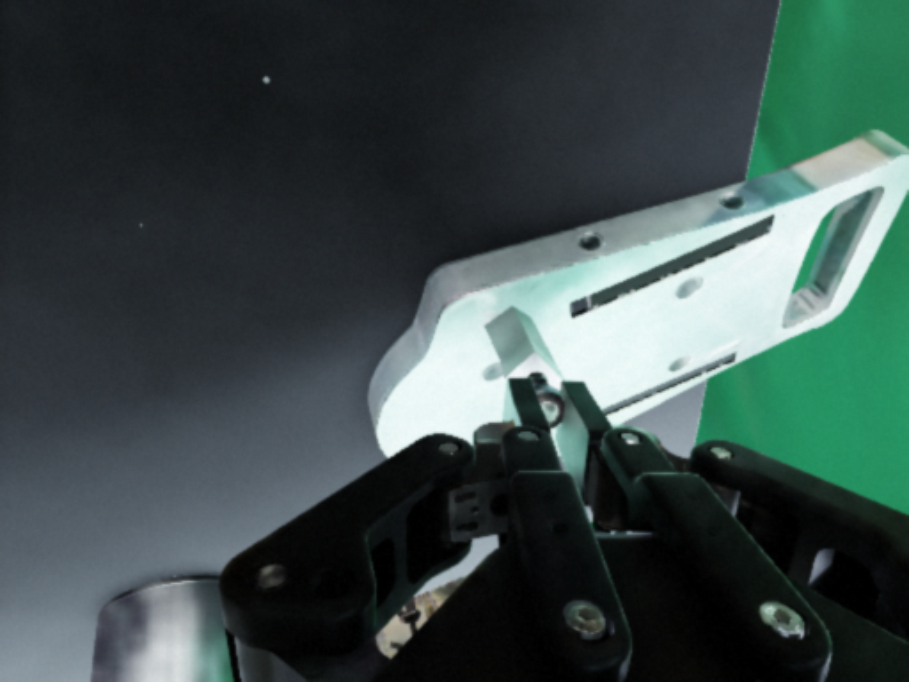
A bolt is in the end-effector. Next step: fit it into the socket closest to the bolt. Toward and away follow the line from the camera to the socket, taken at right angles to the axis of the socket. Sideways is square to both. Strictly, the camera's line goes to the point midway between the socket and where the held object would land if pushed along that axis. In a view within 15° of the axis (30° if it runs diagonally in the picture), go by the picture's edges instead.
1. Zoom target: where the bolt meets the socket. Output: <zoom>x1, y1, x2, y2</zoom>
<zoom>440, 290, 620, 470</zoom>
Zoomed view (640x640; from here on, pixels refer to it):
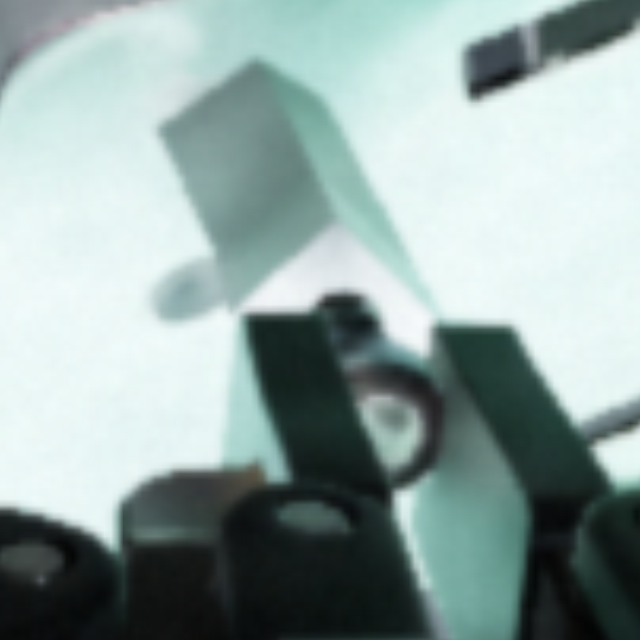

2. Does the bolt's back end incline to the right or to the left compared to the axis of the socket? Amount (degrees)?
0.0 degrees

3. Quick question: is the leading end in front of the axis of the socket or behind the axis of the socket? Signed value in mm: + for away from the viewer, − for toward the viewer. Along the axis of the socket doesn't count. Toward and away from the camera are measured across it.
-5

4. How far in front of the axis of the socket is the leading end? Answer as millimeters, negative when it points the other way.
+5

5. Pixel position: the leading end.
(345, 338)

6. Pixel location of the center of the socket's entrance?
(345, 328)

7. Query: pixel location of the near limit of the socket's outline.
(330, 293)

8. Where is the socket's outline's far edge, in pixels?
(358, 363)

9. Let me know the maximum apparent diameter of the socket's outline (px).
81 px

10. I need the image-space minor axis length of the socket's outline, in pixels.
75 px

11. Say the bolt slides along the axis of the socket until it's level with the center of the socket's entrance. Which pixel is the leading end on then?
(326, 289)
